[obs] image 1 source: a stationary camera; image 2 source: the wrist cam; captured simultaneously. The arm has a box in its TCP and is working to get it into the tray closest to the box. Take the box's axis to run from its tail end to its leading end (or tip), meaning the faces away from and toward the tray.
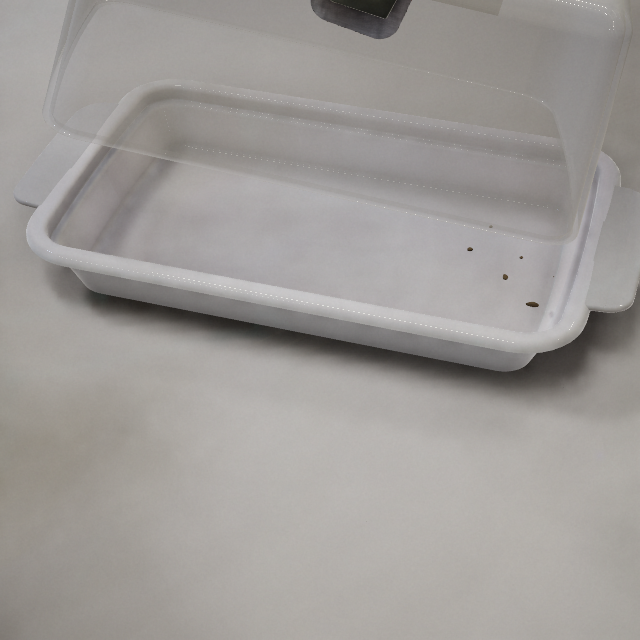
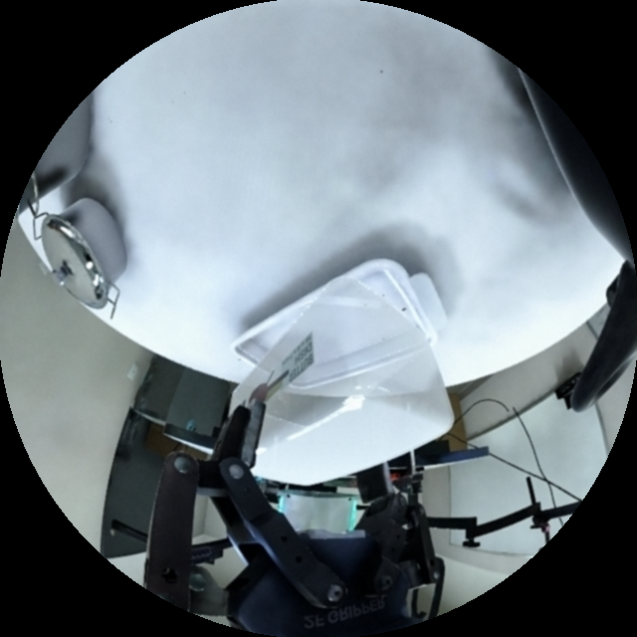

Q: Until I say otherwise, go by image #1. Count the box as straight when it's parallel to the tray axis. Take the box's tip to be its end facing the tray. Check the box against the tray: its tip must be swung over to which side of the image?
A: Right
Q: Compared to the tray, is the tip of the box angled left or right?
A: Left.
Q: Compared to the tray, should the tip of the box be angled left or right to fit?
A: Right.
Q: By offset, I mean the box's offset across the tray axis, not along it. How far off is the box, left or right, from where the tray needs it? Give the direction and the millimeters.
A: 3.0 mm left
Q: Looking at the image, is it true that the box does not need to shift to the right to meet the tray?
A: No
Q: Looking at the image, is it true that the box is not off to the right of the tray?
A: Yes
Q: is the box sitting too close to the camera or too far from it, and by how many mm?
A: too far from the camera, 3.3 mm
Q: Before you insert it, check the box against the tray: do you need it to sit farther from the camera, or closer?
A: Closer
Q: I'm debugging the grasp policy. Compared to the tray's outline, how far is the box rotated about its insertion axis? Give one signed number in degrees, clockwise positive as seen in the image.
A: -13°
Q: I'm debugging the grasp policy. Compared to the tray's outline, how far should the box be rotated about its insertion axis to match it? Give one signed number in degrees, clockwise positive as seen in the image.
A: 13°
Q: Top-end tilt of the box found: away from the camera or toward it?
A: The top end is tilted 4° away from the camera.
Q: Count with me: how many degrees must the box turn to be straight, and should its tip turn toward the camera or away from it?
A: 4 degrees, away from the camera.
